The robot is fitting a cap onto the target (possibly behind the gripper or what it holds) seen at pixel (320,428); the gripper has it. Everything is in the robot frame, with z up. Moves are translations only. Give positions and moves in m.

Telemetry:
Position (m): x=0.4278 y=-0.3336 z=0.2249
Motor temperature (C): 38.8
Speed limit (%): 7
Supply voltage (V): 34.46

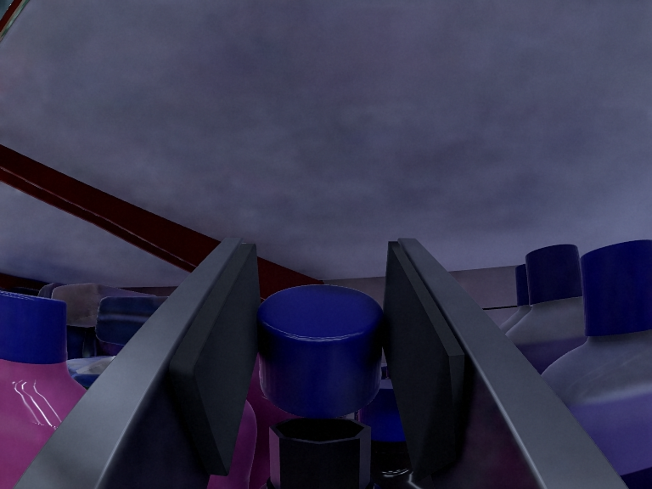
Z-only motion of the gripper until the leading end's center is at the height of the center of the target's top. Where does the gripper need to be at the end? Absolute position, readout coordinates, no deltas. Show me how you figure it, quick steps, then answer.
Now at x=0.4278 y=-0.3336 z=0.2249
Move by x=0.0000 y=0.0000 z=-0.0115
x: 0.4278 + 0.0000 = 0.4278
y: -0.3336 + 0.0000 = -0.3336
z: 0.2249 - 0.0115 = 0.2134
=> x=0.4278 y=-0.3336 z=0.2134
